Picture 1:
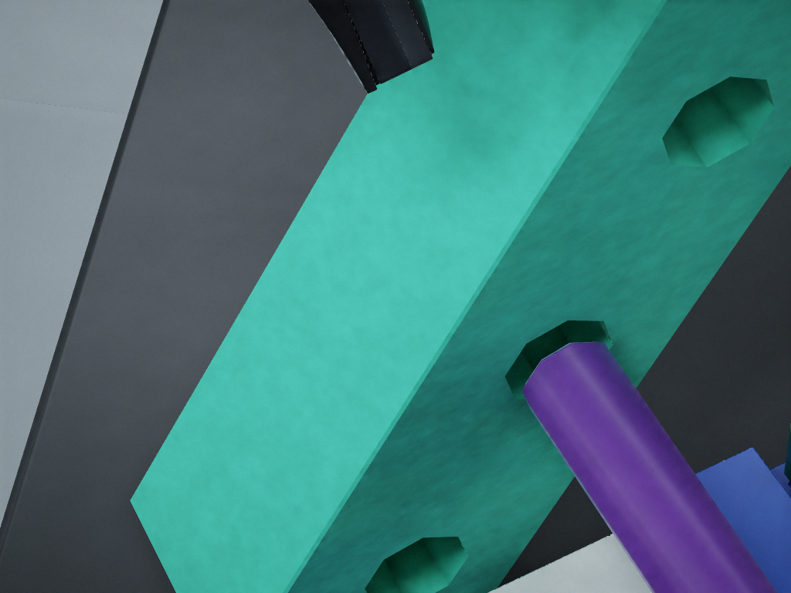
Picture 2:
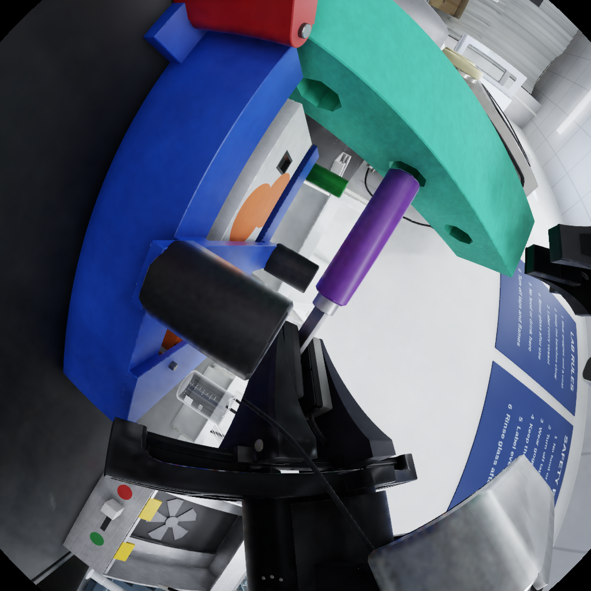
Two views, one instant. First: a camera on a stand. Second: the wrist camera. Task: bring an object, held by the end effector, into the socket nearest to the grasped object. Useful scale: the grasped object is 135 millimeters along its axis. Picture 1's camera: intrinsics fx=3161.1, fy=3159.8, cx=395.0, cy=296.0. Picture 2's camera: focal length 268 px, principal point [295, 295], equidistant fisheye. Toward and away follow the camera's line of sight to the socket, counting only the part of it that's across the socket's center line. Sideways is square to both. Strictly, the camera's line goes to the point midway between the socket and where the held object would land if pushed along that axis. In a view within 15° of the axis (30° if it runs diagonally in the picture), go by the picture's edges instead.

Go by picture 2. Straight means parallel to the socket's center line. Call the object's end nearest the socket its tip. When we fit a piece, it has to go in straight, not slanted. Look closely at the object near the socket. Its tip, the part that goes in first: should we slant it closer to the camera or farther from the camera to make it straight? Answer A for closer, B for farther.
B
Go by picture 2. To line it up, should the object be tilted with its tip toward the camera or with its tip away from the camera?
Tilt it 2° with its tip away from the camera.
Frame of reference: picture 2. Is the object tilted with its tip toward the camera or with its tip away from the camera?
It's tilted 2° with its tip toward the camera.
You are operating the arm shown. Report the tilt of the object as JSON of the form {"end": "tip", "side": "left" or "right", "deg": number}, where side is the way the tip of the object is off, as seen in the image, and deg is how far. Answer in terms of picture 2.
{"end": "tip", "side": "right", "deg": 2}
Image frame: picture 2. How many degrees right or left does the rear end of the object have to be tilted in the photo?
2° right.
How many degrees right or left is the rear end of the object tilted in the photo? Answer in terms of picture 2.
2° left.
